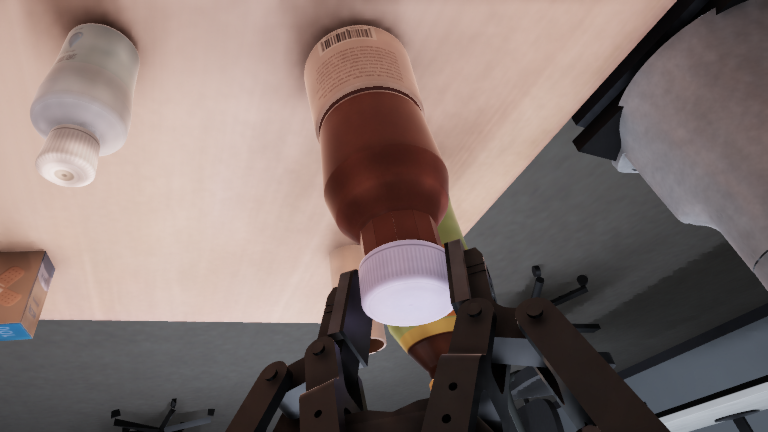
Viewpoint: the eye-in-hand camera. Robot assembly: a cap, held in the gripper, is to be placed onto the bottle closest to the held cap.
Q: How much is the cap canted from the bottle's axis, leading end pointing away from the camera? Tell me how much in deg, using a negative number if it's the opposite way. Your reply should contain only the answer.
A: 5
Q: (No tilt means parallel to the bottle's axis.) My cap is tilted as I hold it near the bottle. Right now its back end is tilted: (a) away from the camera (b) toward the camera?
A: b
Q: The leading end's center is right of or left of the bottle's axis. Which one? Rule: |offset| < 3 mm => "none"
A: none
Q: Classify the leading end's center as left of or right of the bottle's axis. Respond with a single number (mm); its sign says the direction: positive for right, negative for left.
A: 0
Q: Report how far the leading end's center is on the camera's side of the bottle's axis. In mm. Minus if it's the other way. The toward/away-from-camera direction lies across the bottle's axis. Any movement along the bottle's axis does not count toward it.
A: 0
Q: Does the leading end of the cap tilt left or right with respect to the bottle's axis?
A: Right
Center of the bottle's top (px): (404, 261)
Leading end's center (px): (405, 266)
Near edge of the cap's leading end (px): (399, 238)
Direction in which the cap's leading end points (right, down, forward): [-0.06, -0.75, 0.65]
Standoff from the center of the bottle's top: 2 mm
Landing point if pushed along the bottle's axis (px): (404, 262)
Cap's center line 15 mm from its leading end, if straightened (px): (412, 297)
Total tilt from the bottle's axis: 7 deg
